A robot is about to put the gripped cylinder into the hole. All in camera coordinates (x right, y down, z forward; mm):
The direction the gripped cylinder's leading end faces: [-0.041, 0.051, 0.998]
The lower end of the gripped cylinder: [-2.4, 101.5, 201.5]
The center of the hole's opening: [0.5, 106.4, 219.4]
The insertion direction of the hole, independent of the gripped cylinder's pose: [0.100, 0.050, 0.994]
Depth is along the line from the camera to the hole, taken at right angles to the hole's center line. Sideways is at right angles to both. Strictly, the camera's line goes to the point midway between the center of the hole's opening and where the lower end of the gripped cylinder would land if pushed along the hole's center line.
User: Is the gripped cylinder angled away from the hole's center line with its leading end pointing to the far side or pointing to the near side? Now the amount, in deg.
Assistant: 1.9° to the far side

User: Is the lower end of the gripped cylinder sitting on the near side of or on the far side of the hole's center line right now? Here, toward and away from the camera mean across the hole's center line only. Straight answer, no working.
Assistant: near side

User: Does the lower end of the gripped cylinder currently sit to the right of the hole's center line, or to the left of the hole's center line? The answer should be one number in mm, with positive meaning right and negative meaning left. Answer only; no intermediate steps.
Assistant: -2.0

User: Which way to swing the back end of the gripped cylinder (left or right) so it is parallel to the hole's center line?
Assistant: left
